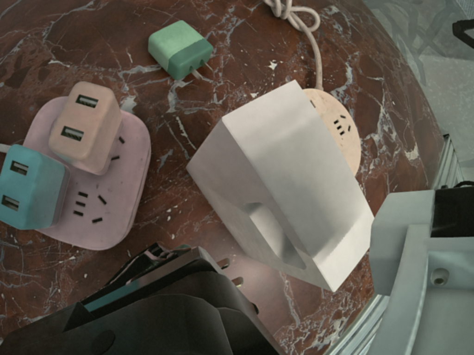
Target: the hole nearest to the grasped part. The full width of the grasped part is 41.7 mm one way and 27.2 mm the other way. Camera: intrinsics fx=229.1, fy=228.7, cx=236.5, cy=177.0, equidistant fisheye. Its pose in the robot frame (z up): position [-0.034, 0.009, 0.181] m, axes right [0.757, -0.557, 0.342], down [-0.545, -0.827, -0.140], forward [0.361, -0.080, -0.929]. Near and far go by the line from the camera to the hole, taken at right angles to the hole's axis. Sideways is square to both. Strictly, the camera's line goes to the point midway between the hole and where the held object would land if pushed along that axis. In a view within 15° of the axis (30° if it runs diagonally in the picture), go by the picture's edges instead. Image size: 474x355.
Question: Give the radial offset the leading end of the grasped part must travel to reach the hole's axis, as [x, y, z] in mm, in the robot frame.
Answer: [0.0, -0.5, -2.7]
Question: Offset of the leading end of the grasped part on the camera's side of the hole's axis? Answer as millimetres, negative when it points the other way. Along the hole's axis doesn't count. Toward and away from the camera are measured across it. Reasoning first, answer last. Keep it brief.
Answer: Leading end at [236, 270], hole at [274, 236]
Gap along the axis ≈ 25.8 mm
Pushed straight in, it lands at [276, 236]
Its miss has a component of 1.7 px nearer to the camera
Scale that way ≈ 0.66 px/mm
Offset = 1.7 / 0.66 = 2.6 mm
Final answer: 2.6
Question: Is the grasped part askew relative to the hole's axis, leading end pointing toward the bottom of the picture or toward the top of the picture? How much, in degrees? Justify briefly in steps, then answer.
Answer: Leading end at [236, 270]
10 mm back along its center line: [218, 279]
If it were straight, that would be at [219, 284]
The difference has a component of 5.4 px toward the top of the picture
At about 2.13 px/mm, that's 5.4 / 2.13 = 2.5 mm
Its tail end leans asin(2.5 / 10) = 14° that way, so its leading end points toward the bottom of the picture
Final answer: Down, 14 degrees
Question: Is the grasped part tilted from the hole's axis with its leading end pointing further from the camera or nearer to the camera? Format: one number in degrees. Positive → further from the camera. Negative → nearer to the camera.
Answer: -22
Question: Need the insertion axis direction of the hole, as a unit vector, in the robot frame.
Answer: [1.00, 0.00, 0.00]
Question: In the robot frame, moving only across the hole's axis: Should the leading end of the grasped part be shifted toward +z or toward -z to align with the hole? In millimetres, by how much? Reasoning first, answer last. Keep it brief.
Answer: Move toward the bottom of the picture ≈ -0.6 mm, along [0.00, -0.92, 0.40]
Move further from the camera ≈ 2.6 mm, along [0.00, -0.40, -0.92]
z: -0.6 × 0.4 + 2.6 × -0.92 = -2.6 mm
Final answer: -z, 2.6 mm
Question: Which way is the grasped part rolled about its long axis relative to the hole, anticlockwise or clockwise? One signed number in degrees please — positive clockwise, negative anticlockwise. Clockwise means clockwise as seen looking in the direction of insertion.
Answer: 8
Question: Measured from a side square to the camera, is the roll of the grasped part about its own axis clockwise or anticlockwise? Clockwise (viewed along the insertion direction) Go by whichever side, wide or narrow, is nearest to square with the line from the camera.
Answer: Clockwise
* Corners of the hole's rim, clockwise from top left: [240, 203], [264, 201], [310, 271], [280, 261]
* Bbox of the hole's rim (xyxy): [240, 201, 310, 271]
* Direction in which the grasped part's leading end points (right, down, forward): [0.88, -0.48, -0.07]
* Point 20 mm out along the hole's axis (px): [244, 262]
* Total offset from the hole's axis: 2.7 mm
